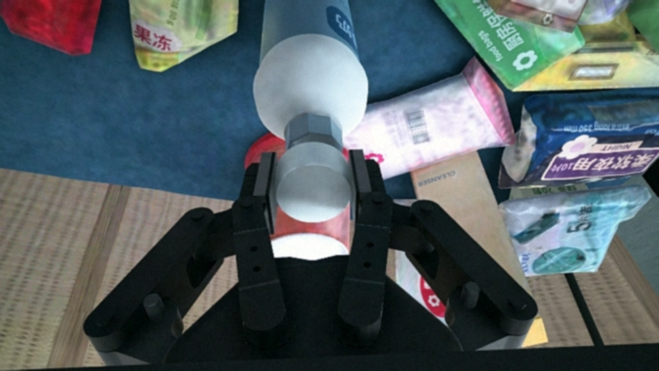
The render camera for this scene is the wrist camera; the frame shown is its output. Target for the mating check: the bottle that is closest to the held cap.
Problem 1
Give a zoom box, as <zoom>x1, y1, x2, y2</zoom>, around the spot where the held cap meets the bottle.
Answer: <zoom>240, 80, 380, 220</zoom>
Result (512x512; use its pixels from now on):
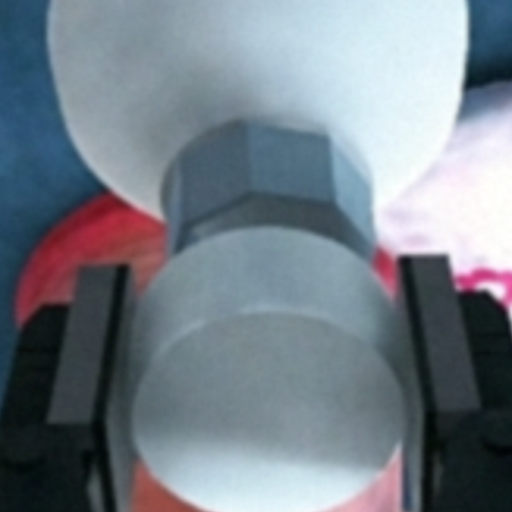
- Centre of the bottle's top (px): (271, 268)
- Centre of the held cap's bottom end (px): (266, 340)
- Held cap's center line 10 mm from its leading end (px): (267, 386)
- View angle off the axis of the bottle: 46 deg
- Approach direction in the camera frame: [-0.06, -0.77, 0.63]
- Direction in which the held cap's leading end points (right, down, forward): [-0.05, -0.62, 0.78]
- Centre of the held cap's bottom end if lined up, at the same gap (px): (276, 353)
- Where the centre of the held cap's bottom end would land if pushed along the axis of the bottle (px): (262, 255)
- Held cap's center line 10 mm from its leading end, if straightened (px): (269, 398)
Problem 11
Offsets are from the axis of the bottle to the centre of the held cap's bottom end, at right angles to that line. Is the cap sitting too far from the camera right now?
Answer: No
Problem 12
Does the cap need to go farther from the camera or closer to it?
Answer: Farther from the camera, by 2.7 mm.
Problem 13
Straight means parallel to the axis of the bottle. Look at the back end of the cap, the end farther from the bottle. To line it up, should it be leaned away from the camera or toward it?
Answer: Away
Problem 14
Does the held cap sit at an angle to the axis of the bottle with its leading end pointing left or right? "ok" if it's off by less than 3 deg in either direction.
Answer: ok
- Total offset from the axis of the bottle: 2.9 mm
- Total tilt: 12 deg
